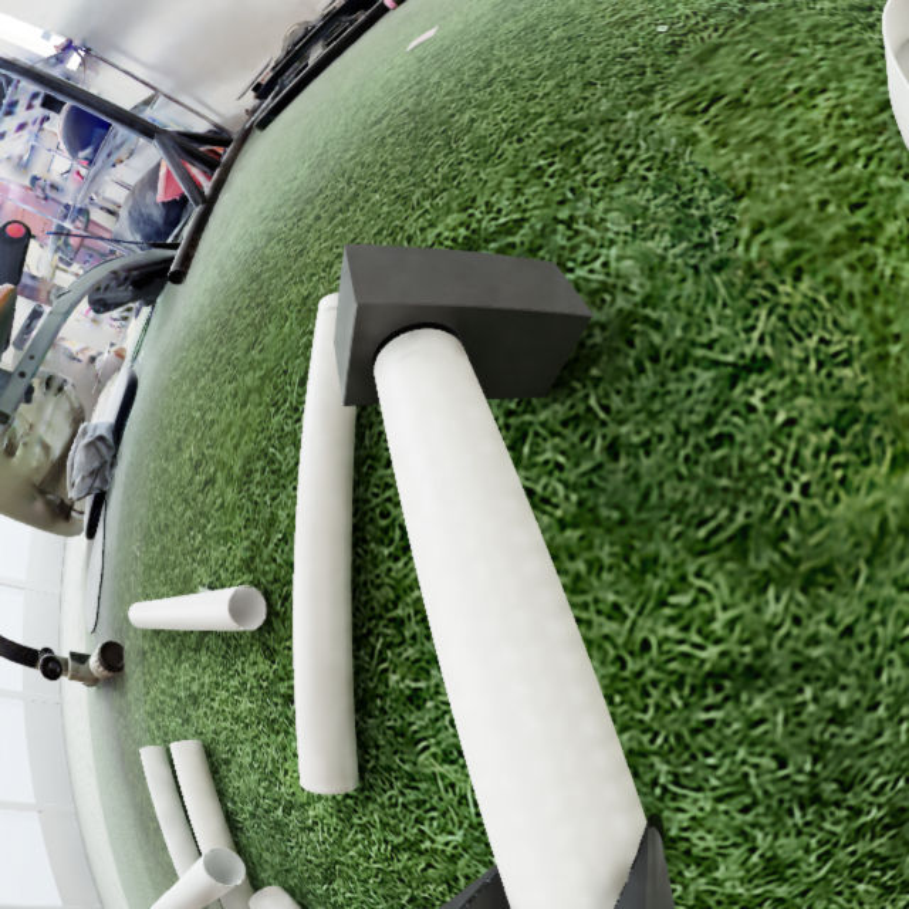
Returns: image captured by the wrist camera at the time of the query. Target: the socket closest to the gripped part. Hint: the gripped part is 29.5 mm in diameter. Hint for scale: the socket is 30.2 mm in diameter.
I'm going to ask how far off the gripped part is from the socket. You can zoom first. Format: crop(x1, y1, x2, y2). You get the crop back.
crop(190, 210, 650, 670)
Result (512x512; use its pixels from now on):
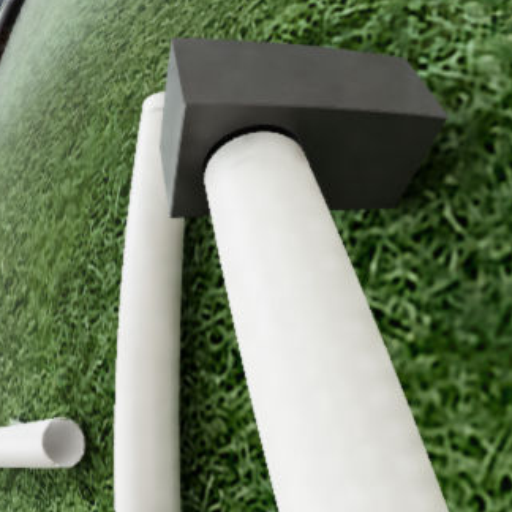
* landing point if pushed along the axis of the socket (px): (252, 163)
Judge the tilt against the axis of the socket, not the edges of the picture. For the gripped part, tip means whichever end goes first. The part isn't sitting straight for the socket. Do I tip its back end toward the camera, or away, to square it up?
Away
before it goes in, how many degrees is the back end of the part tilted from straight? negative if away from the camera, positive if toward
+6°
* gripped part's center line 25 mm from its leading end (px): (275, 237)
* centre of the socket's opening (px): (253, 164)
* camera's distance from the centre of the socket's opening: 14.6 cm
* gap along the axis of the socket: 4 mm
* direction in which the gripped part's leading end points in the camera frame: [-0.25, -0.77, 0.59]
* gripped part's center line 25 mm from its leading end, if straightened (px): (278, 243)
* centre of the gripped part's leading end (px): (256, 173)
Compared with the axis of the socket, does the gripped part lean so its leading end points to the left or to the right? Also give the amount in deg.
0°
